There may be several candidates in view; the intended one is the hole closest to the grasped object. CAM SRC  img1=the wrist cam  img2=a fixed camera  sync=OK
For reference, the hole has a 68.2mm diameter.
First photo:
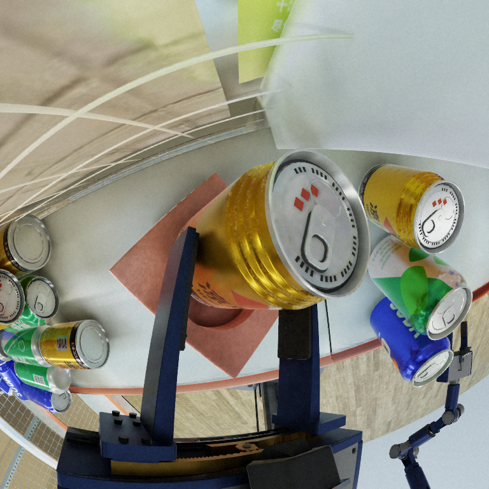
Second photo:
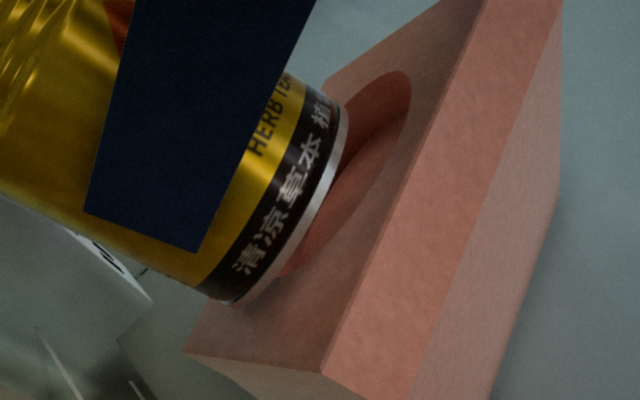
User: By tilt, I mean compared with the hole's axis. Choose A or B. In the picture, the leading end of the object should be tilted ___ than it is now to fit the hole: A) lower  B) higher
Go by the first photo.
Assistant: B

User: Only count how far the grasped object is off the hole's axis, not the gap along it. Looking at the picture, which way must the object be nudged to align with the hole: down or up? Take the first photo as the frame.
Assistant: Down

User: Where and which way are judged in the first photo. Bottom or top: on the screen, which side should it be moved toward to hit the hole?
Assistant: bottom

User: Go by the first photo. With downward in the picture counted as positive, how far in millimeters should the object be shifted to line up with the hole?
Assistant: +15.3 mm

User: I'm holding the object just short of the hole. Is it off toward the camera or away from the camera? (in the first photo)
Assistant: It's off toward the camera.
